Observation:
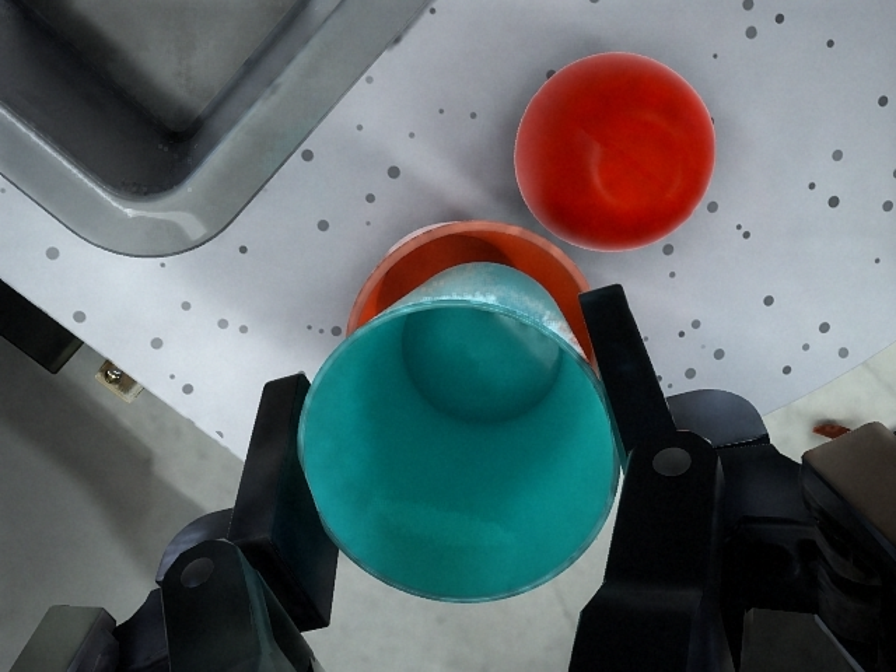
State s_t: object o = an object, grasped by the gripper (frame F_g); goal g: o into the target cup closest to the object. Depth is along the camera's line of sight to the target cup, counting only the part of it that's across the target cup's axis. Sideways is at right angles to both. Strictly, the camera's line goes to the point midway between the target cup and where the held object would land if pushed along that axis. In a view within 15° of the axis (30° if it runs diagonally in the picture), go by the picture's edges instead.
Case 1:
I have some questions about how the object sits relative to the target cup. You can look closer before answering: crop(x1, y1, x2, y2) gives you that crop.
crop(290, 170, 790, 670)
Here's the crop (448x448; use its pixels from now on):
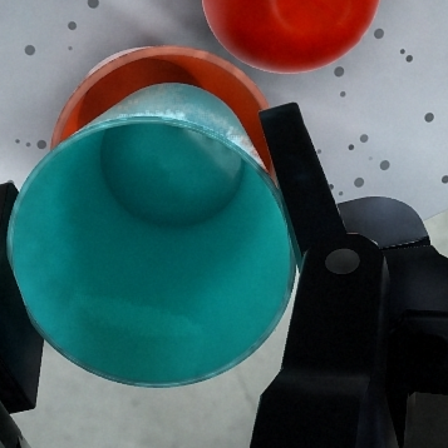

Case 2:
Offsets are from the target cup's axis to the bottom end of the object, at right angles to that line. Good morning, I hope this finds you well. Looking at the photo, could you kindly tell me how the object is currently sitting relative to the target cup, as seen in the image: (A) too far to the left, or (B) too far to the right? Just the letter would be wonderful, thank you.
B

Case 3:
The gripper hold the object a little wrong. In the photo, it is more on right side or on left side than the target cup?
Right side

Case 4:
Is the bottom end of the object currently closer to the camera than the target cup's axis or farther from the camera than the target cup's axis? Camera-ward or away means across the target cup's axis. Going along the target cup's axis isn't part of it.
Closer

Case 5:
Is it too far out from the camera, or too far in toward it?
Too far in toward the camera, 2.0 mm.

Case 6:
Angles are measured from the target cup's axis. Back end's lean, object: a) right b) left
b

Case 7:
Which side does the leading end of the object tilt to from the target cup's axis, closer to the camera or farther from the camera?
Farther

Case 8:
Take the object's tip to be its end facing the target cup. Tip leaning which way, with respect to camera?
Away from the camera.

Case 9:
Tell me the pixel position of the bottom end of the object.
(172, 156)

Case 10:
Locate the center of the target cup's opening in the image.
(167, 162)

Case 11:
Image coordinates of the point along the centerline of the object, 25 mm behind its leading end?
(166, 186)

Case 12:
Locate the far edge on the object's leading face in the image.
(208, 221)

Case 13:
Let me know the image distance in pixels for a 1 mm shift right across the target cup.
4.0

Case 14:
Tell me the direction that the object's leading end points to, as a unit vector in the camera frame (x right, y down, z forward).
[0.09, -0.25, 0.96]

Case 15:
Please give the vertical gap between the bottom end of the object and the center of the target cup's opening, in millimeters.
4.0

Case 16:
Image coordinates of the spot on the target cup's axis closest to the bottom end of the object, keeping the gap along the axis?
(169, 167)

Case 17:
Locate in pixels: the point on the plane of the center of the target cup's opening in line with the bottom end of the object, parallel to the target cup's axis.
(170, 152)
